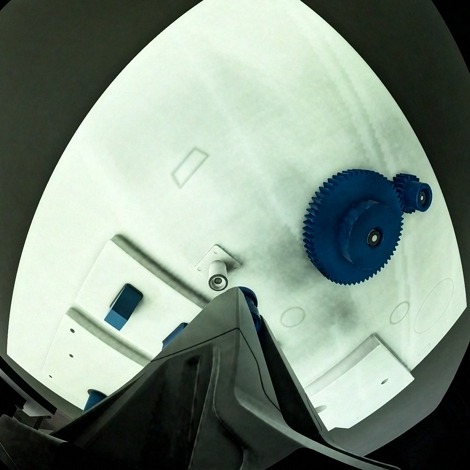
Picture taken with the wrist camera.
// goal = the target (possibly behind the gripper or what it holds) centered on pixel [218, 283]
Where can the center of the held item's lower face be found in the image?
(238,301)
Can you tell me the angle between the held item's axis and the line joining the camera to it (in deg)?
36
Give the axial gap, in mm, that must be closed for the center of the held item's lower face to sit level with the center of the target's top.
9.5 mm
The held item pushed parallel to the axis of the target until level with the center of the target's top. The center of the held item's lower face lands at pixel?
(236,288)
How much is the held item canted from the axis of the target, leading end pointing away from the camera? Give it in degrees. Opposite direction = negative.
-1
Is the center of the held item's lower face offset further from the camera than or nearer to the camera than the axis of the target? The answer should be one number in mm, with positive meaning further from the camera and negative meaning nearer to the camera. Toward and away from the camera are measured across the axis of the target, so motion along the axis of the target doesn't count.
3.8
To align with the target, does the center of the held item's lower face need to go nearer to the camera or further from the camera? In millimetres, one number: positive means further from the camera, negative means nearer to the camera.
-3.8
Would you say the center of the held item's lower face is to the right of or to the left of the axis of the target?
right
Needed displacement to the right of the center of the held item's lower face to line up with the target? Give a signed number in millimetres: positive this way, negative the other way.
-7.6
